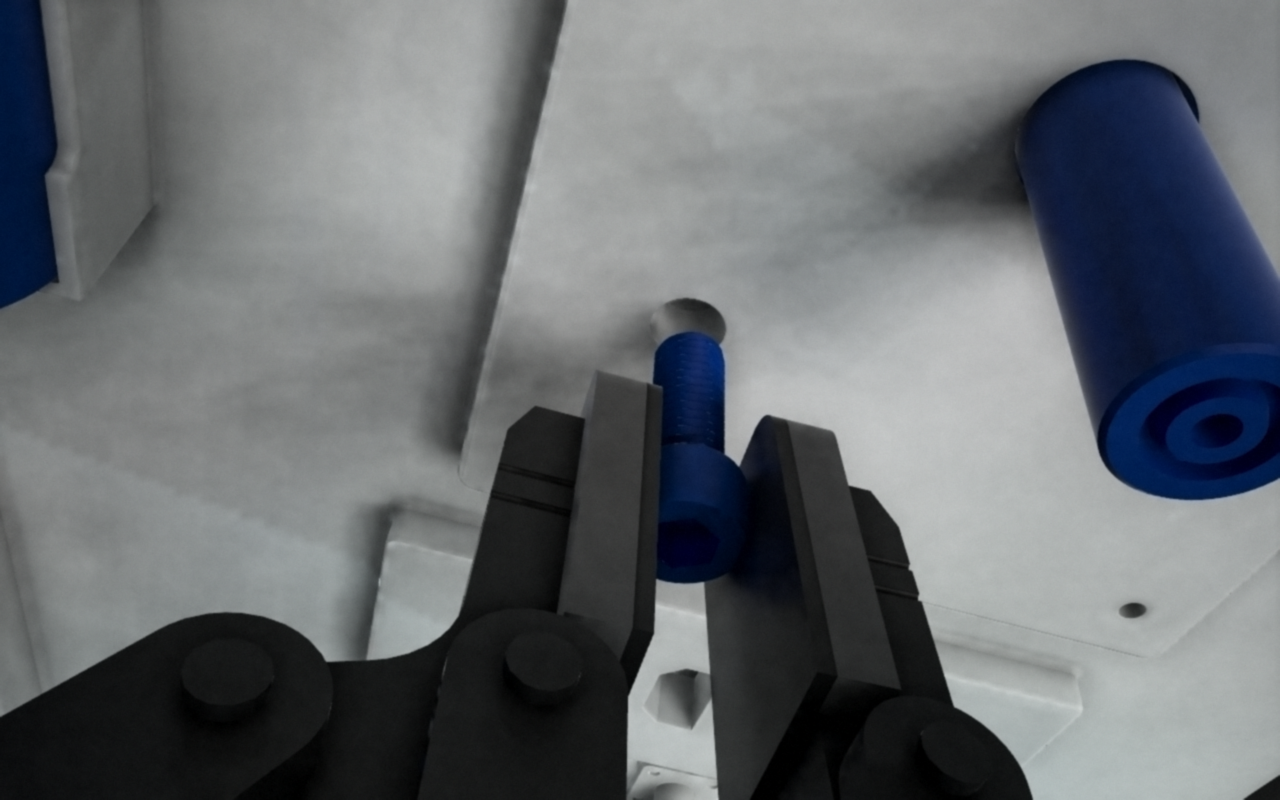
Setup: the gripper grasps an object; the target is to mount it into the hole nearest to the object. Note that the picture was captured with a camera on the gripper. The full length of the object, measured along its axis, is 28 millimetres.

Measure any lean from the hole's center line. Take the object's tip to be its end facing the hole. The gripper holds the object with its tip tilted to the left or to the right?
The tip is tilted to the left.
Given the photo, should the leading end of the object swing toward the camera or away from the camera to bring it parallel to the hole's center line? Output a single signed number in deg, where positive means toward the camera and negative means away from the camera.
1.2
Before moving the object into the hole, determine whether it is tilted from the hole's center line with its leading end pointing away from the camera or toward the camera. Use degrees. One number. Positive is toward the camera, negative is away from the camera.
-1.2
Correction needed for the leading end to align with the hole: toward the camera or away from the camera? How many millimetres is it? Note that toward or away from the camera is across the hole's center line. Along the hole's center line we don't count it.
0 mm
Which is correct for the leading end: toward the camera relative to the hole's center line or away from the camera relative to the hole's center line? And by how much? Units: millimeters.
0 mm
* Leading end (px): (689, 359)
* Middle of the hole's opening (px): (687, 328)
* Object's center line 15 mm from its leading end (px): (686, 450)
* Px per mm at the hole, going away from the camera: 6.4
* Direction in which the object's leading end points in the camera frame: [0.06, -0.68, 0.73]
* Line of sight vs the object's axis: 40.5°
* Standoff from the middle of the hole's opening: 6 mm
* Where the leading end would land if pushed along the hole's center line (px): (692, 327)
